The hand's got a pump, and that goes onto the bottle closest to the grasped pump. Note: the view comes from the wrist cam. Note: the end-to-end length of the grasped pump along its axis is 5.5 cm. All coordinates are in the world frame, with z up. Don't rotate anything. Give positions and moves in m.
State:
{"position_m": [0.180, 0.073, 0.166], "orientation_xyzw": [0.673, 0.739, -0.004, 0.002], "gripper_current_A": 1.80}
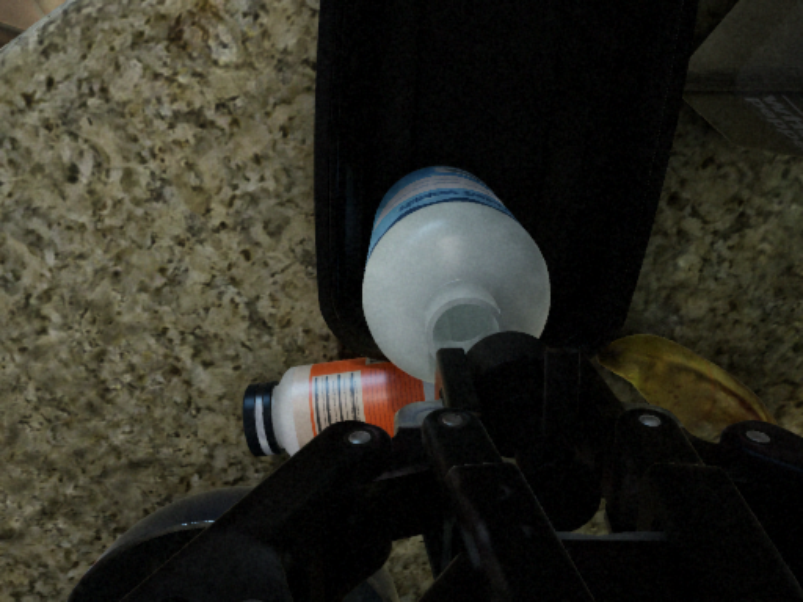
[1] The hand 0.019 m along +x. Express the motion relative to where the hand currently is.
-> [0.019, 0.000, 0.000]
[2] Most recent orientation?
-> [0.673, 0.739, -0.004, 0.002]
